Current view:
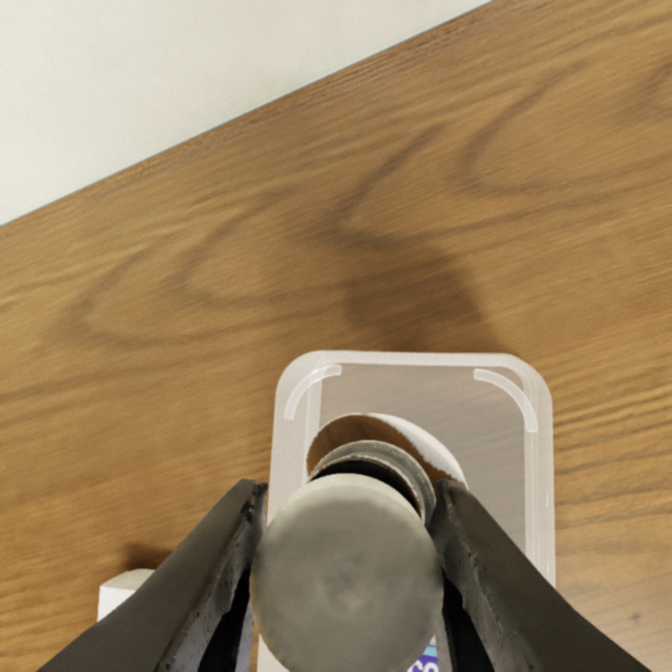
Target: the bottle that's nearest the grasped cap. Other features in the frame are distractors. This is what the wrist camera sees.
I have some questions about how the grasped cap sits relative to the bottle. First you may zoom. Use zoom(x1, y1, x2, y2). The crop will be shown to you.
zoom(170, 372, 470, 672)
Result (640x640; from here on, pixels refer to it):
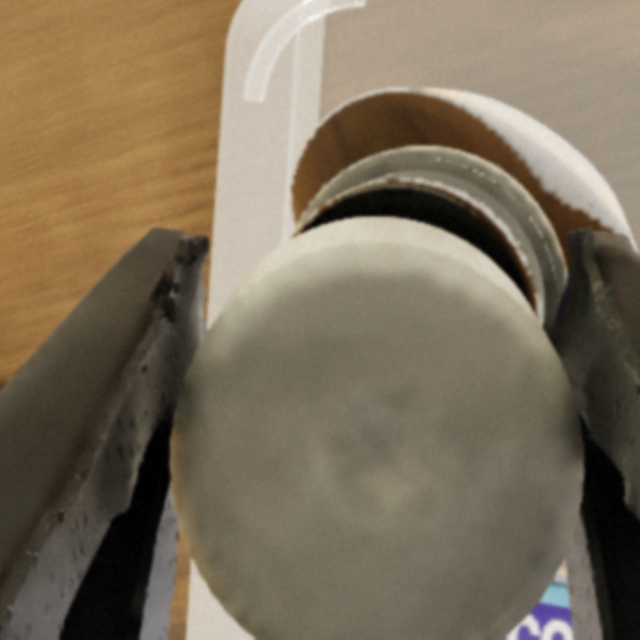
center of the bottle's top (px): x=397, y=322
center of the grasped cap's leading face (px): x=377, y=400
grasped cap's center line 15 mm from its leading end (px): x=375, y=460
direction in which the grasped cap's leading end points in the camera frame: [0.03, 0.15, 0.99]
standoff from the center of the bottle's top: 6.4 mm
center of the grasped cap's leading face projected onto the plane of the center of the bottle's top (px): x=391, y=381
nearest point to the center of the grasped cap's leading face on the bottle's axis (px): x=384, y=338
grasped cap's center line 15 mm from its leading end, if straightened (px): x=336, y=459
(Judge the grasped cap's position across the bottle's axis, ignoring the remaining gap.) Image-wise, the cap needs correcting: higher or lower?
Higher
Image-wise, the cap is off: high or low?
Low
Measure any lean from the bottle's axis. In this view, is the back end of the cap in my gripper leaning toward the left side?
No
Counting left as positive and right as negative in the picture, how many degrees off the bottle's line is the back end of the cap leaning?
-11°
